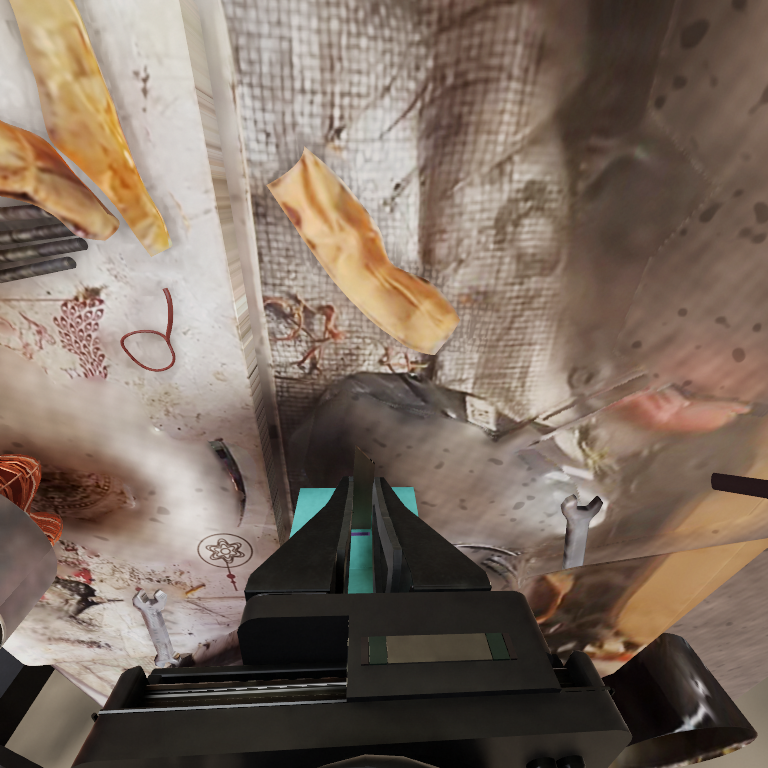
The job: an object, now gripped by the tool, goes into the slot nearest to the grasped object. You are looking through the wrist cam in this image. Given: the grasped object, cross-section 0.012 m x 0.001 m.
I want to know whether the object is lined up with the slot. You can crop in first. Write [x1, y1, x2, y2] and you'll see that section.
[330, 460, 430, 560]
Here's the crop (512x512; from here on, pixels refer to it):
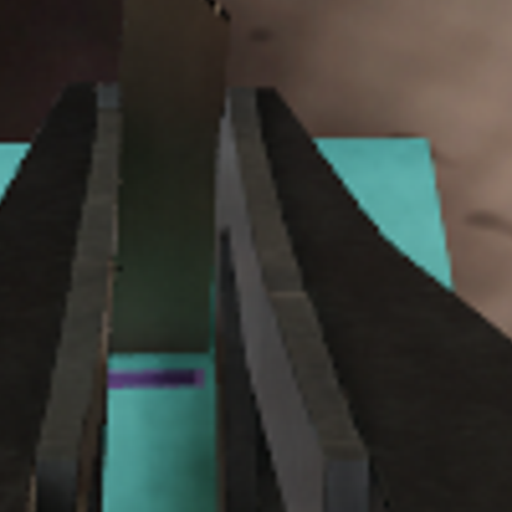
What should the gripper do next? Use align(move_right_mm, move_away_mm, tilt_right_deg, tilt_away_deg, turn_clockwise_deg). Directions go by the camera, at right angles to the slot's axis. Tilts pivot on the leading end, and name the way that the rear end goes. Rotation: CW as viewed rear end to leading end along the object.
align(-1.8, -2.5, -1, 5, 0)
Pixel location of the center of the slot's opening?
(135, 379)
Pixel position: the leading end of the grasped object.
(152, 350)
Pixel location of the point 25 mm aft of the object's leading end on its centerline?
(158, 209)
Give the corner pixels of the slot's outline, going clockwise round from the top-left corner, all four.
(76, 372), (195, 370), (195, 385), (75, 388)
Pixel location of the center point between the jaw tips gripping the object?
(168, 133)
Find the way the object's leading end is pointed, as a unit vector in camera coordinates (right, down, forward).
[-0.07, 0.82, 0.57]
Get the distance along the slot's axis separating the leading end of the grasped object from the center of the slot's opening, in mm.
1
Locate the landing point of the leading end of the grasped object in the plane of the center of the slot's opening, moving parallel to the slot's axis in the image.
(152, 357)
